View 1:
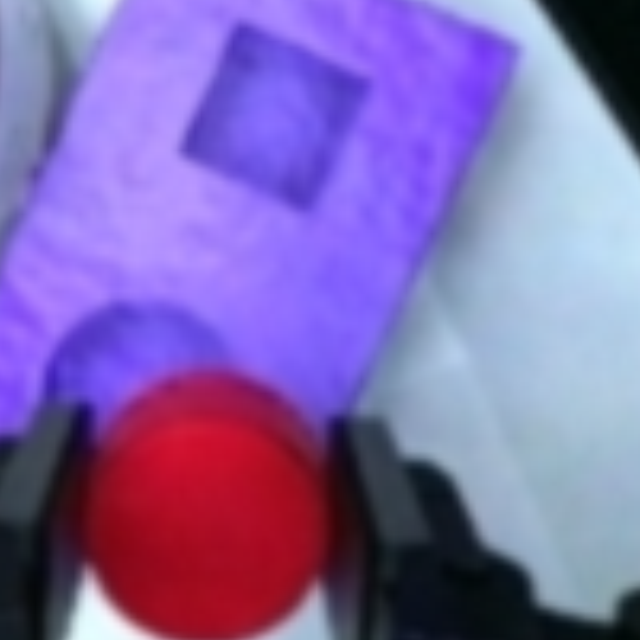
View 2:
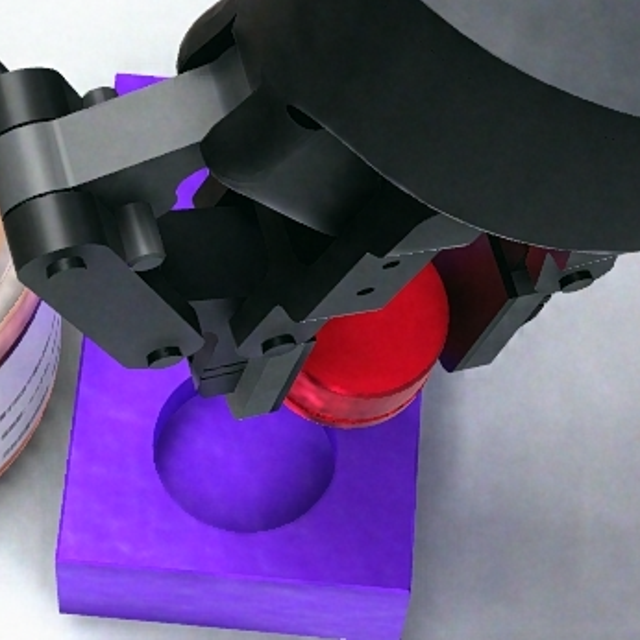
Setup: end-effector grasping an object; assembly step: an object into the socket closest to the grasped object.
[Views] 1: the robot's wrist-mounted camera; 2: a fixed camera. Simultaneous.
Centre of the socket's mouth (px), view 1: [141, 402]
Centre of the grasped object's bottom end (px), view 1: [207, 484]
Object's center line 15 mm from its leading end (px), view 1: [205, 538]
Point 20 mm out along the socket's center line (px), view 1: [120, 428]
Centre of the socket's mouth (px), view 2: [245, 445]
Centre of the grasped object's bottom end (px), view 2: [342, 339]
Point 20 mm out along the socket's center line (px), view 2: [249, 394]
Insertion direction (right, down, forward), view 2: [0.00, 0.48, 0.88]
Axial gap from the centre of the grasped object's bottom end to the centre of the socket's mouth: 37 mm
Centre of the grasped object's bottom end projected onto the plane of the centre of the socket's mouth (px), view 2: [328, 437]
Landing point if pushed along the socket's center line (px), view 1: [230, 426]

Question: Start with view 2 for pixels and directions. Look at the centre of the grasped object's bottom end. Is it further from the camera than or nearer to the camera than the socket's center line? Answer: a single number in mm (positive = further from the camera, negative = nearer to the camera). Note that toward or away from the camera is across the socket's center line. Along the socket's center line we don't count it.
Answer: 3

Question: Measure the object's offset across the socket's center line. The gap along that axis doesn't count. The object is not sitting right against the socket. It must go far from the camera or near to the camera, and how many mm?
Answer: Near to the camera, by 3 mm.

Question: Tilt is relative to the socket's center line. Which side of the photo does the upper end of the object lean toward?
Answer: The right.

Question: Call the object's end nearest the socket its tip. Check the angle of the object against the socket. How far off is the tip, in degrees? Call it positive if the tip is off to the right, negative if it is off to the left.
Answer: -8°

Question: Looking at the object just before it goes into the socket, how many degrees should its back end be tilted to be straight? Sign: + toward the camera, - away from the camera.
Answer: -7°

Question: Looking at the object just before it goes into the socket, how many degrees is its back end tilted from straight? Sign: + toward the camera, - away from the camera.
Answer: +7°

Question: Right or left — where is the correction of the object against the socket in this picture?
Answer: Left

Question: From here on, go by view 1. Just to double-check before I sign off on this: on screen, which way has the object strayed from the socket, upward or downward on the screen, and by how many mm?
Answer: Downward, 3 mm

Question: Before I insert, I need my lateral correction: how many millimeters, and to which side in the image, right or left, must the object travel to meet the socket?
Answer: 14 mm, left
